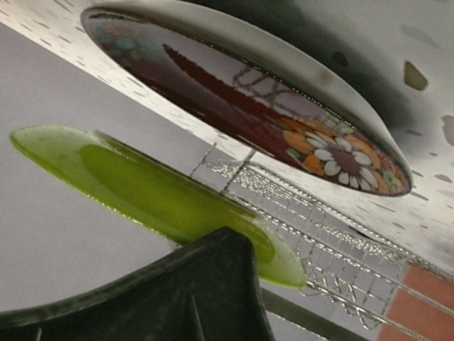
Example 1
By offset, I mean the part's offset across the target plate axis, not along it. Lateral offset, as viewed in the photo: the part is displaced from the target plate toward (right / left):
Left
